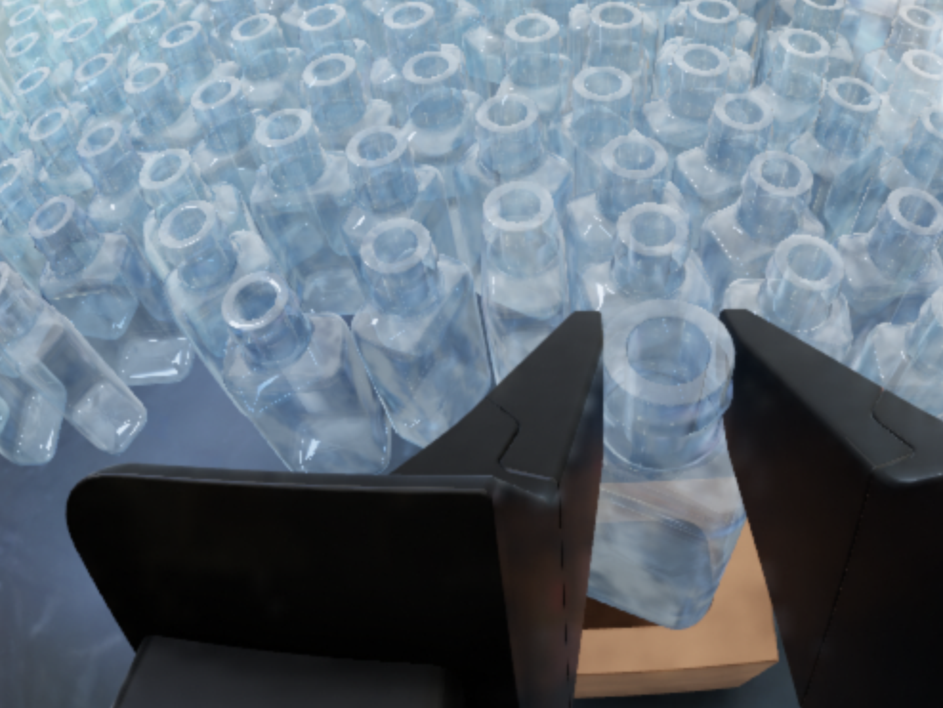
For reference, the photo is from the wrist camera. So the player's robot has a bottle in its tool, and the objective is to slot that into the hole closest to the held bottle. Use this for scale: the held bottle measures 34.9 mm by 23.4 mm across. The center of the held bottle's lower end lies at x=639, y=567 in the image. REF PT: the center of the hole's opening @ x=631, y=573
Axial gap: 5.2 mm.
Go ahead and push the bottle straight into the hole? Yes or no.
No. Tilt the bottle's upper end 2 deg right and 4 deg to the near side, pivoting on its lower end. Twist it 27 deg counterclockwise, as seen from its upper end. Shift the bottle 1.6 mm left. Then guide it straight in.

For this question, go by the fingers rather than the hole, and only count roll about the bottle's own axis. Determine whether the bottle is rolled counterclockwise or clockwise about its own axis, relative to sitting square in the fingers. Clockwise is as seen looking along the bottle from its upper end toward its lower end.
Clockwise
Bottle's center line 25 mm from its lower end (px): x=646, y=523
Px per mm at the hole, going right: 4.4
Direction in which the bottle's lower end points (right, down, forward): [0.00, 0.64, 0.77]
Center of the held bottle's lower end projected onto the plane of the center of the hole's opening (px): x=638, y=573
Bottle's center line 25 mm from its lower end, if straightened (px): x=649, y=532
